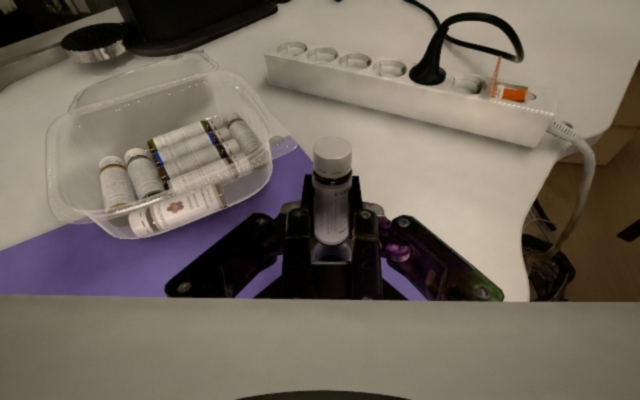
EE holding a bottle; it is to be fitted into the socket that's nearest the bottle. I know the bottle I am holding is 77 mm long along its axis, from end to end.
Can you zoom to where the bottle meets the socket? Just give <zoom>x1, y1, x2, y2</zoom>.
<zoom>270, 120, 430, 280</zoom>
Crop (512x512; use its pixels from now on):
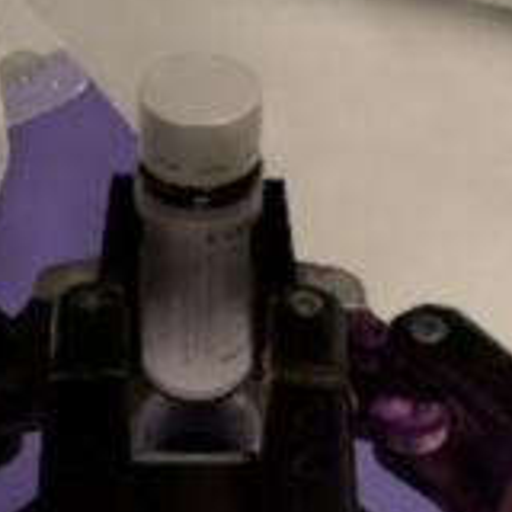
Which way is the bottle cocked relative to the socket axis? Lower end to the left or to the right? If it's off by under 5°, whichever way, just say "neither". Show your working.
Lower end at (196, 367)
50 mm back along its center line: (198, 202)
If it were straight, that would be at (194, 221)
The difference has a component of 4.1 px to the right
At about 5.37 px/mm, that's 4.1 / 5.37 = 0.8 mm
Its upper end leans asin(0.8 / 50) = 1° that way, so its lower end points to the left
=> neither
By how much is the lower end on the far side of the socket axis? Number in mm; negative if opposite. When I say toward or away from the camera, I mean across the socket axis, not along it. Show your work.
Lower end at (196, 367), socket at (196, 433)
Gap along the axis ≈ 12.6 mm
Pushed straight in, it lands at (197, 396)
Its miss has a component of 36.2 px further from the camera
Scale that way ≈ 3.82 px/mm
Offset = 36.2 / 3.82 = 9.5 mm
=> 9.5
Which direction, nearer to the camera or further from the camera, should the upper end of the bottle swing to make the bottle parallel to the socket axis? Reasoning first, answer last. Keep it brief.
If it were straight, the bottle would be seen about 32° from end-on
It's seen about 38° from end-on
Its upper end leans 38 - 32 = 6° further from the camera, so its lower end points nearer to the camera
=> nearer
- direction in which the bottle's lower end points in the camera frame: [0.02, 0.70, 0.72]
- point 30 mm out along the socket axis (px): (195, 361)
